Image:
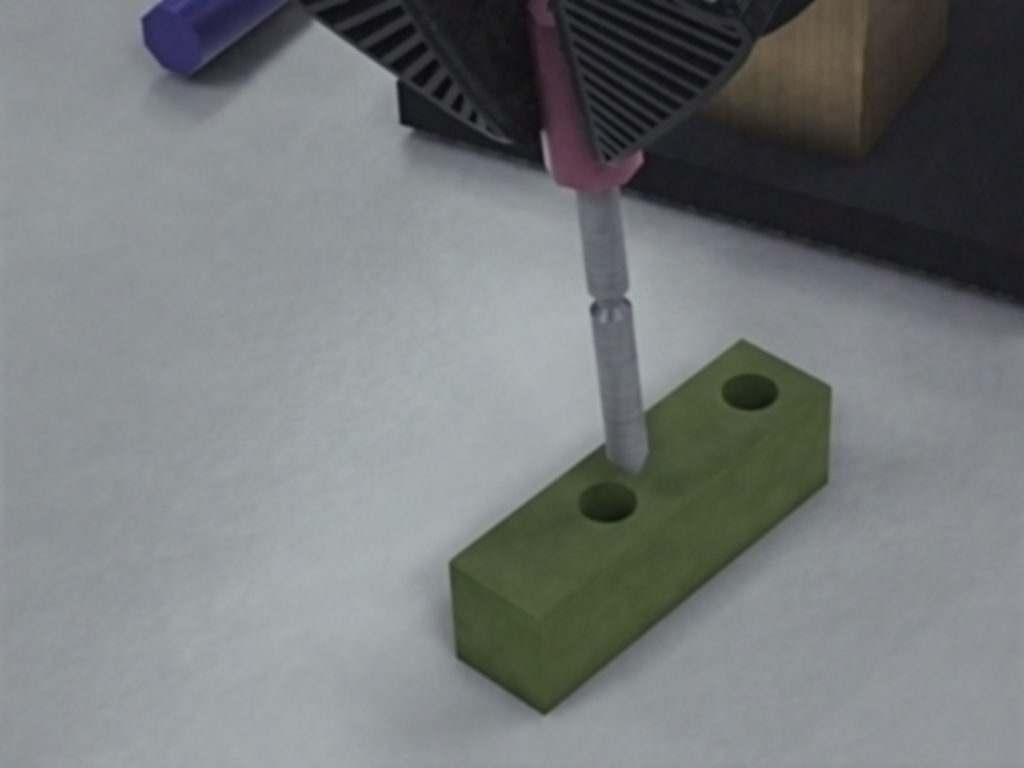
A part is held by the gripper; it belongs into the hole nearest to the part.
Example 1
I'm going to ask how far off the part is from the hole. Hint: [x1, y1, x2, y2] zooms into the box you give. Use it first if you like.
[440, 250, 750, 560]
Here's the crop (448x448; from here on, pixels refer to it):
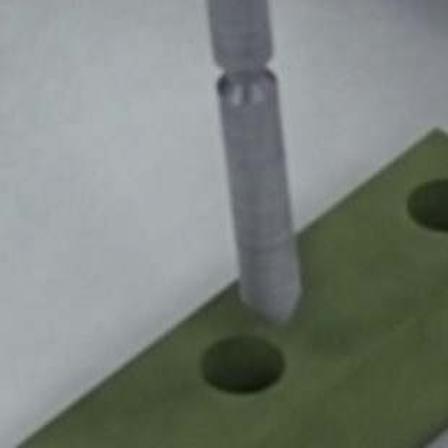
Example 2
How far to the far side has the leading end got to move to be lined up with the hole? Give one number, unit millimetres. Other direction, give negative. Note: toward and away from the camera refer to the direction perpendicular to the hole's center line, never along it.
0.2
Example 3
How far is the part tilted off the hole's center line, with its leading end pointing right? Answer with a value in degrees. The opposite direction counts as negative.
4
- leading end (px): (273,317)
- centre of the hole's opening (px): (242,365)
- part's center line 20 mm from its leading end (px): (256,167)
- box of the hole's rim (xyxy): [198, 335, 285, 394]
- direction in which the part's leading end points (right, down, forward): [0.11, 0.75, 0.65]
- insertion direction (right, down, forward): [0.05, 0.76, 0.65]
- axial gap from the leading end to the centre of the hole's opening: 6.7 mm
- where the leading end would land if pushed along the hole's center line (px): (274,365)
